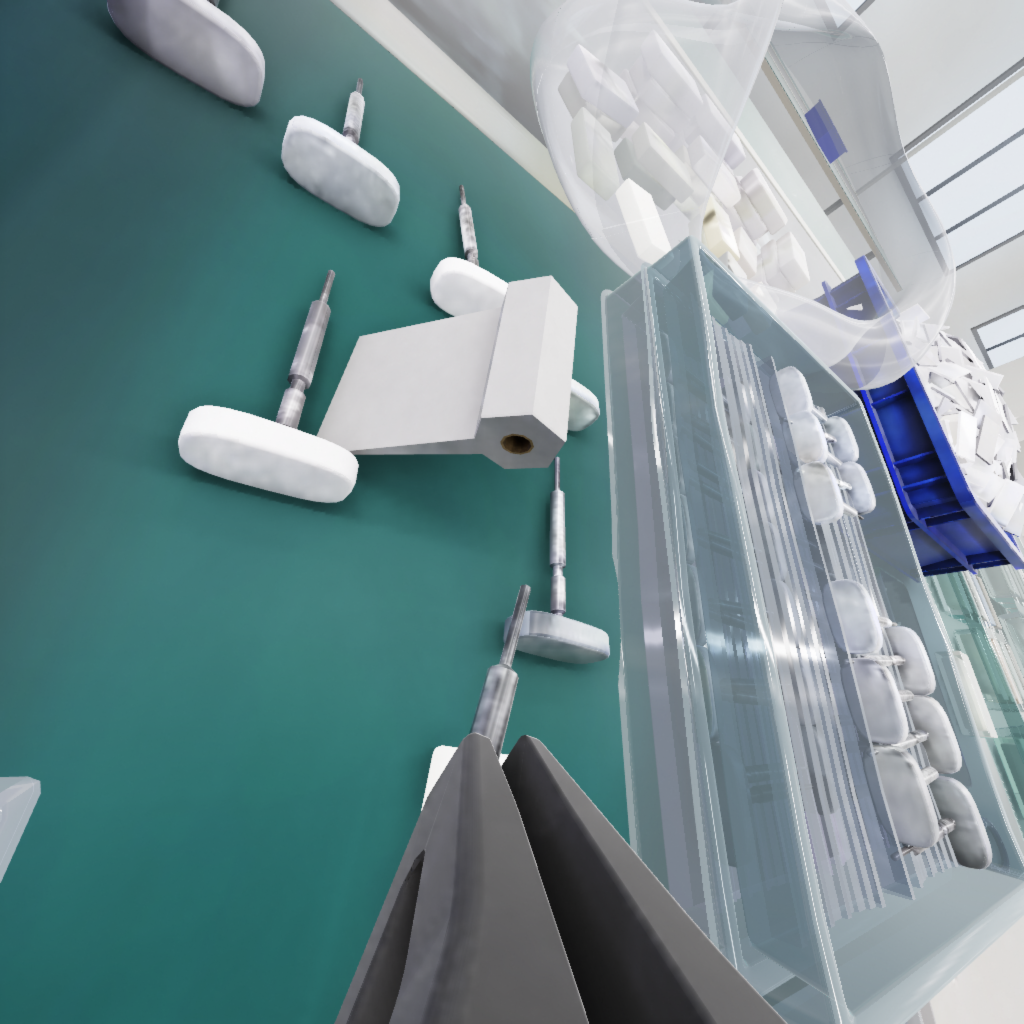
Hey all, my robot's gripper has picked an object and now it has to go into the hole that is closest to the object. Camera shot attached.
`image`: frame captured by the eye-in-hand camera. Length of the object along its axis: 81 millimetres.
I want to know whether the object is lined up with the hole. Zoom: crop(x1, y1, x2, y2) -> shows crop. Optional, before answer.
crop(350, 350, 780, 780)
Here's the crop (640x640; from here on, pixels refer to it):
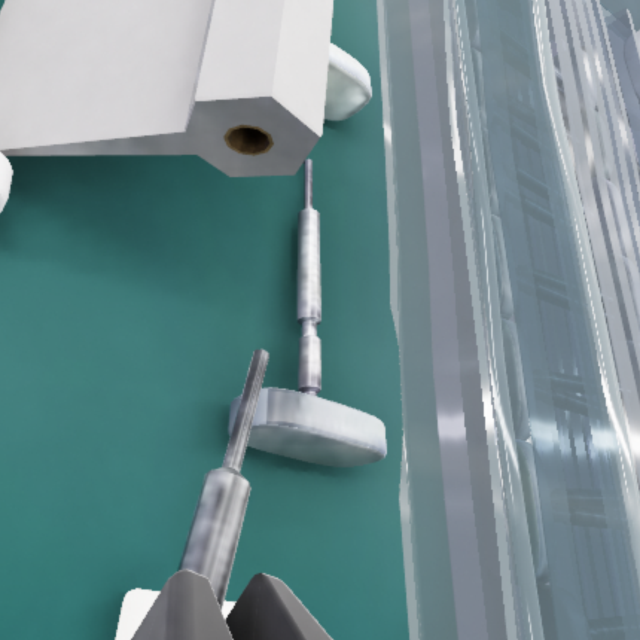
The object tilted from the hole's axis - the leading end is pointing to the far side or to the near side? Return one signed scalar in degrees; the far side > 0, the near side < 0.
13
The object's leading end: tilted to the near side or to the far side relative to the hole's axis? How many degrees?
13 degrees to the far side
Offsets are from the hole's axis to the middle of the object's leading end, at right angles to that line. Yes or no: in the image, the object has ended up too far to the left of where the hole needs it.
No
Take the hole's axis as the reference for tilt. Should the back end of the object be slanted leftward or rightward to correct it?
It should be slanted rightward.
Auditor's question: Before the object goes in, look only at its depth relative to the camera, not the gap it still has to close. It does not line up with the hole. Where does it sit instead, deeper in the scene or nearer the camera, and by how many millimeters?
Deeper in the scene, 4.4 mm
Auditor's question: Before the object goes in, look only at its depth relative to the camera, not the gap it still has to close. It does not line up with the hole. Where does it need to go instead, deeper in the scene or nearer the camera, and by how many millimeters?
Nearer the camera, 4.4 mm
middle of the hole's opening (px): (248, 140)
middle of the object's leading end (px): (262, 351)
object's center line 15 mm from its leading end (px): (236, 450)
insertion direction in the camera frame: [0.13, -0.88, 0.46]
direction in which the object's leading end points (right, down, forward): [0.24, -0.72, 0.65]
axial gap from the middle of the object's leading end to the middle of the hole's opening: 33.1 mm
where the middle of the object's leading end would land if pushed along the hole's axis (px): (284, 161)
